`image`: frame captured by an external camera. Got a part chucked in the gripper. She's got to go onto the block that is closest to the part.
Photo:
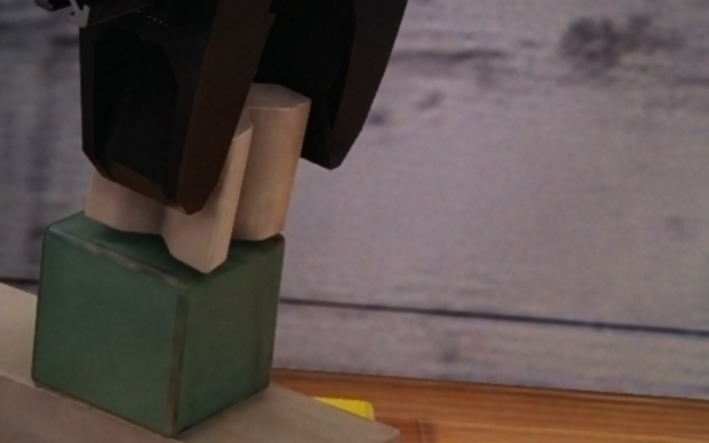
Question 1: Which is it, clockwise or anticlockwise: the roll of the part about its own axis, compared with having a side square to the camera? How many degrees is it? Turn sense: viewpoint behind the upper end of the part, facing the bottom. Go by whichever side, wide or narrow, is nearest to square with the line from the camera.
30° clockwise
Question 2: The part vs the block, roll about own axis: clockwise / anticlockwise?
anticlockwise
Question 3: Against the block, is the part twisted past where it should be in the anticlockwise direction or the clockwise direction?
anticlockwise
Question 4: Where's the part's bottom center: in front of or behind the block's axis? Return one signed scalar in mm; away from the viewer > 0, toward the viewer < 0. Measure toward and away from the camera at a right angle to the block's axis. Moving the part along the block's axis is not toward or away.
-1.6
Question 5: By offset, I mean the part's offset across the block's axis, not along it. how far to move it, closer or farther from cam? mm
farther, 1.6 mm
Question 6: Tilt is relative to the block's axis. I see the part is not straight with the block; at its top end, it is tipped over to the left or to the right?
It is tipped to the right.
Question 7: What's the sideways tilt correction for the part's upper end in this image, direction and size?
Left, 5°
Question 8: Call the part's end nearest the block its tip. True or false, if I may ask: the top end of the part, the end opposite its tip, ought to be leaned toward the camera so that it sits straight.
False
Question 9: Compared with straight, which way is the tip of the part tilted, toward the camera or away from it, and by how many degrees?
Away from the camera, 4°
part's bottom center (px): (185, 223)
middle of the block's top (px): (165, 229)
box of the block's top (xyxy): [39, 179, 290, 282]
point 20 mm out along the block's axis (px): (177, 116)
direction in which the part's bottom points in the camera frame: [-0.20, 0.88, 0.44]
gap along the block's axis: 2.1 mm
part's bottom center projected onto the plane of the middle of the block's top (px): (184, 234)
